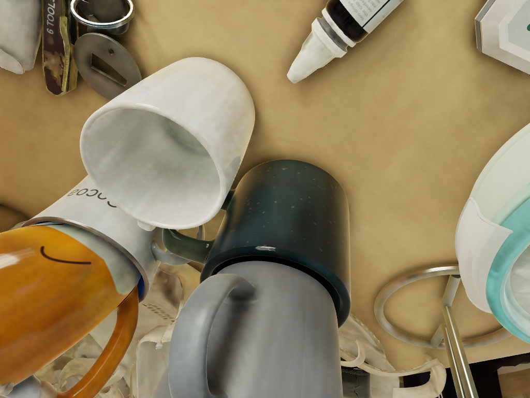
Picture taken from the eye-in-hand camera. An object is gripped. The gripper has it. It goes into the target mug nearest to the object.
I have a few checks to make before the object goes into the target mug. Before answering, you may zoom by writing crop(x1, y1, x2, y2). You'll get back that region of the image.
crop(120, 118, 400, 398)
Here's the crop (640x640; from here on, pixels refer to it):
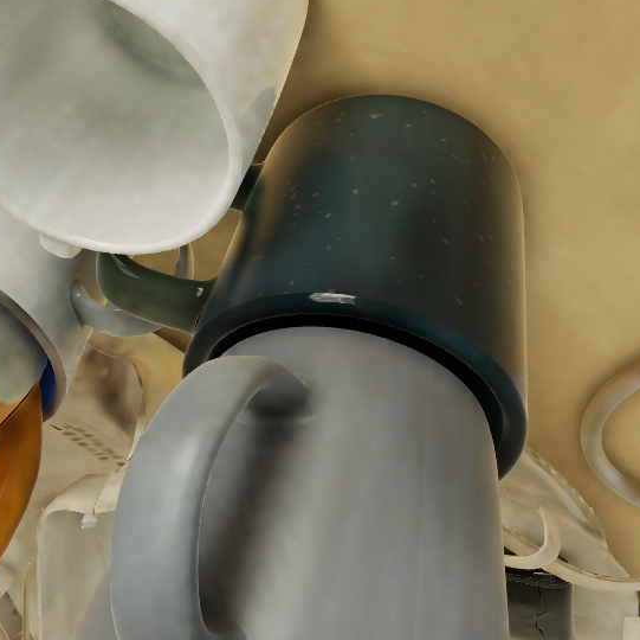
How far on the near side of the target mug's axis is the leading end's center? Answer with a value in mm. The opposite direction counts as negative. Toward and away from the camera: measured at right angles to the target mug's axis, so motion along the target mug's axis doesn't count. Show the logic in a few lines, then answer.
Leading end at [343, 419], target mug at [346, 422]
Gap along the axis ≈ 2.7 mm
Pushed straight in, it lands at [345, 410]
Its miss has a component of 11.4 px to the near side
Scale that way ≈ 2.09 px/mm
Offset = 11.4 / 2.09 = 5.5 mm
Answer: 5.5
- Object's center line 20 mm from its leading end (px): [329, 490]
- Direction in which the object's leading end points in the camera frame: [0.19, -0.62, 0.76]
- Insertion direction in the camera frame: [0.19, -0.62, 0.76]
